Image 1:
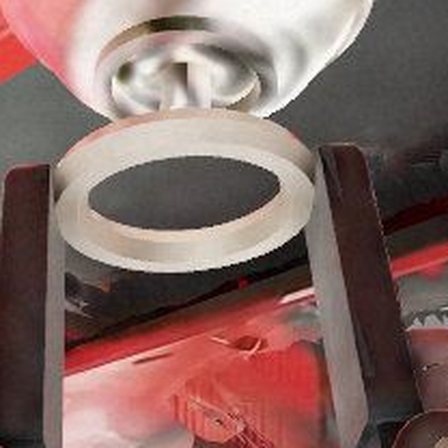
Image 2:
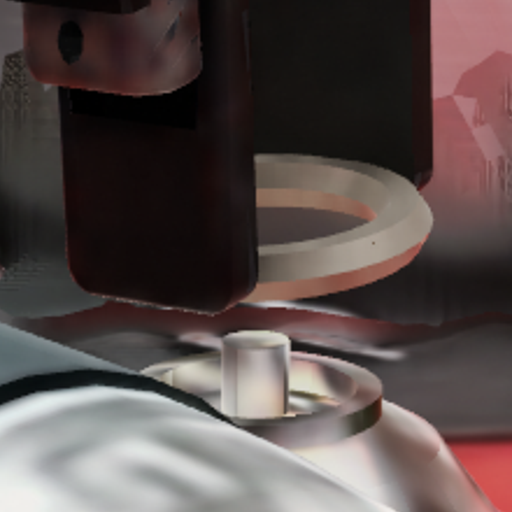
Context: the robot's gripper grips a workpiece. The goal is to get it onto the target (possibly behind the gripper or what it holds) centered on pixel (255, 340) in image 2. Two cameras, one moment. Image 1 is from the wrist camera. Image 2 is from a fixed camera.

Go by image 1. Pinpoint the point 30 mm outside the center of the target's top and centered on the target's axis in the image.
(185, 300)
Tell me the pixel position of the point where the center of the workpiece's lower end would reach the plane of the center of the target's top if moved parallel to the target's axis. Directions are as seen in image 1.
(183, 119)
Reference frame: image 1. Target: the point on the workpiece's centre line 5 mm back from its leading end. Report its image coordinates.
(185, 210)
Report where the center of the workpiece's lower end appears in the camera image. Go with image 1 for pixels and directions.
(183, 180)
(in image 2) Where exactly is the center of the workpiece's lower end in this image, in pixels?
(257, 248)
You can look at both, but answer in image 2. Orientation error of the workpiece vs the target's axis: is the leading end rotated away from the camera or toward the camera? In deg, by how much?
away, 3.0°
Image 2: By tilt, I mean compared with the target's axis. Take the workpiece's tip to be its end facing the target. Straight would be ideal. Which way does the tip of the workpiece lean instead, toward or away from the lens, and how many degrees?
Away from the lens, 3.0°
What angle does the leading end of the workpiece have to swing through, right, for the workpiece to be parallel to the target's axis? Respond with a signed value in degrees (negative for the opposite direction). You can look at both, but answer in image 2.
-3.0
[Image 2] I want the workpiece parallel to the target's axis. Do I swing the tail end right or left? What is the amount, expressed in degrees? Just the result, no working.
right, 3.0°
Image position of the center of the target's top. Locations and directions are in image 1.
(185, 119)
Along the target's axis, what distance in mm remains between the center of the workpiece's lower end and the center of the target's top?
11.1 mm
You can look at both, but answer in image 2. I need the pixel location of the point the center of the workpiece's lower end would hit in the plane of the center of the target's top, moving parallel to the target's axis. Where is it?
(256, 339)
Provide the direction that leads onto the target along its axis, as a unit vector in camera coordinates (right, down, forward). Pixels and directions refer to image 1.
[0.01, -0.75, 0.66]
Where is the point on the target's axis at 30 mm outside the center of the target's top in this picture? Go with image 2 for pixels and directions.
(256, 90)
